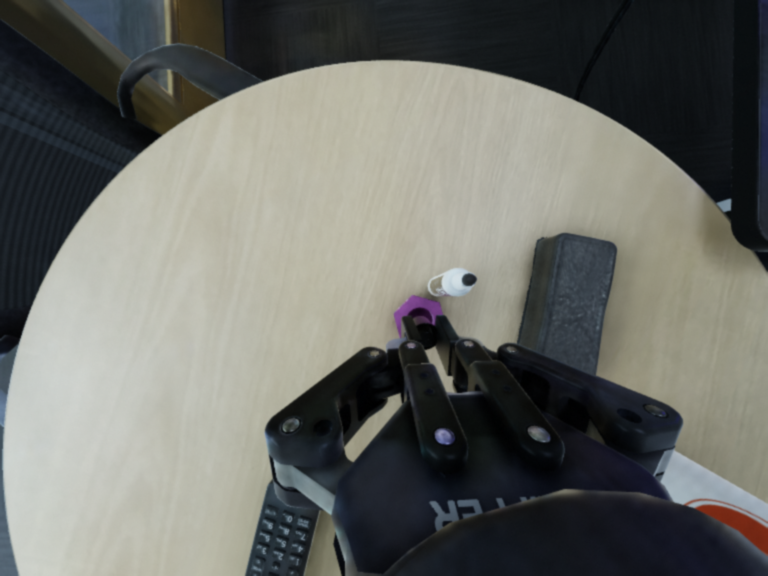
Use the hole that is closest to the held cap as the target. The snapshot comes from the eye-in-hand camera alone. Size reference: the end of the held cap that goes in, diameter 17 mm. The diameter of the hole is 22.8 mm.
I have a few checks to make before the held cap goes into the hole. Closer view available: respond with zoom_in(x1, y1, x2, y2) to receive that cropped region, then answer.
zoom_in(370, 260, 470, 360)
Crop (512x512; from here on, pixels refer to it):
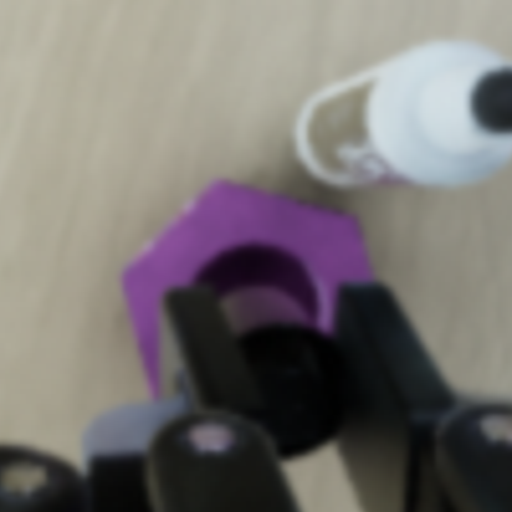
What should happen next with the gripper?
Tilt the held cap's back end 5 deg left and 11 deg up in the image, pivoting on its leading end. Then slide it straight in.
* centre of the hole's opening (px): [256, 315]
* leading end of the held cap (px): [255, 336]
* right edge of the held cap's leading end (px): [308, 335]
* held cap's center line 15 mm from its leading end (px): [272, 372]
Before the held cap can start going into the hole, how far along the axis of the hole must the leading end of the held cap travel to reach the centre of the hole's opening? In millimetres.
Can't tell exactly when looking along the axis: probably 2 to 24 mm. A look from the side would settle it.
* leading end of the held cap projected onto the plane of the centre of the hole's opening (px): [247, 321]
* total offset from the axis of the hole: 2 mm
